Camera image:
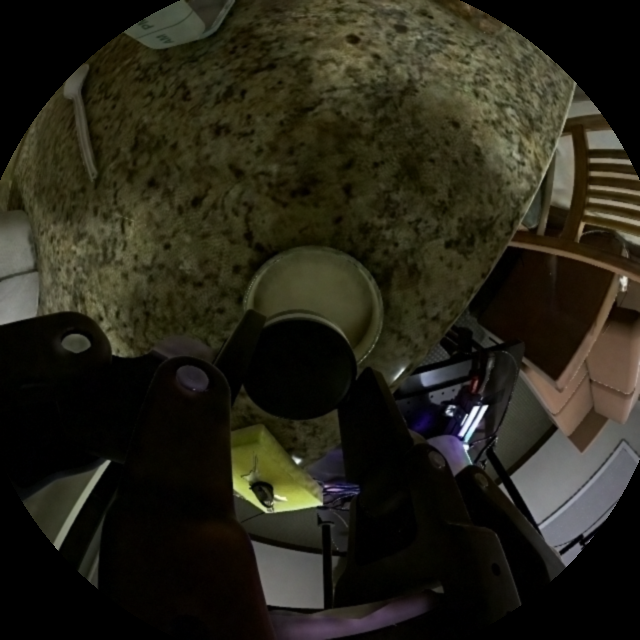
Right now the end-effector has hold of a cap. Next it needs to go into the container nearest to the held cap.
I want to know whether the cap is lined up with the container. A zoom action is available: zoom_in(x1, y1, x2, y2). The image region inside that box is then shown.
zoom_in(170, 200, 480, 510)
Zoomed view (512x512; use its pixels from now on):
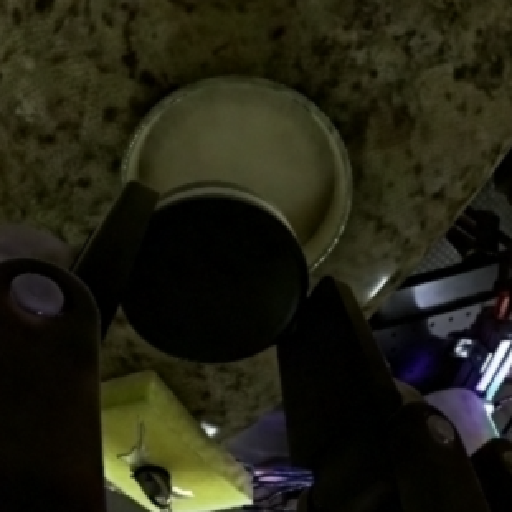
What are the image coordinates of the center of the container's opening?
[235, 198]
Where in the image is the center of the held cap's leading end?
[211, 262]
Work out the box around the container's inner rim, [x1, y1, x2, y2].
[124, 82, 346, 293]
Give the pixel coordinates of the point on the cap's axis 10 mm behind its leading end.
[212, 285]
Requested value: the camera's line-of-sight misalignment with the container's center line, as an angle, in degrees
20
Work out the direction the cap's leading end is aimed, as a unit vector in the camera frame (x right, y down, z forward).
[-0.12, -0.32, 0.94]
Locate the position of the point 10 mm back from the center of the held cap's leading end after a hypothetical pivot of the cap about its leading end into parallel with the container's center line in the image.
[208, 286]
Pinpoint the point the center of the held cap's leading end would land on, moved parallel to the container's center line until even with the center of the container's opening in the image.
[218, 208]
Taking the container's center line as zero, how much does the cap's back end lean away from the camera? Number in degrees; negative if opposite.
-2
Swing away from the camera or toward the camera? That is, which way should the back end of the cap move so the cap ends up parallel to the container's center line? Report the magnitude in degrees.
2° away
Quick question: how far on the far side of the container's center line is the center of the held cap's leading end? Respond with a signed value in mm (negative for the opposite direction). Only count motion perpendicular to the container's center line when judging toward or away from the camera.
+4
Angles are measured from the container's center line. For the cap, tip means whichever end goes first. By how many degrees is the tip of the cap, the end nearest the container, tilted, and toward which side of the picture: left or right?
6° to the left
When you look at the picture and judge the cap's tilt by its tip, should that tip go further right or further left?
The tip should go further right.
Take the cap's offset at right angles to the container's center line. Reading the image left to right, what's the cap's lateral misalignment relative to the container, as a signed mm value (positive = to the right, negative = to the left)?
-5 mm
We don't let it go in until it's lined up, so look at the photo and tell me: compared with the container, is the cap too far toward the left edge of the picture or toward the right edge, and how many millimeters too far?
Toward the left edge, 5 mm
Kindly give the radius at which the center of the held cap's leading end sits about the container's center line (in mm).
6
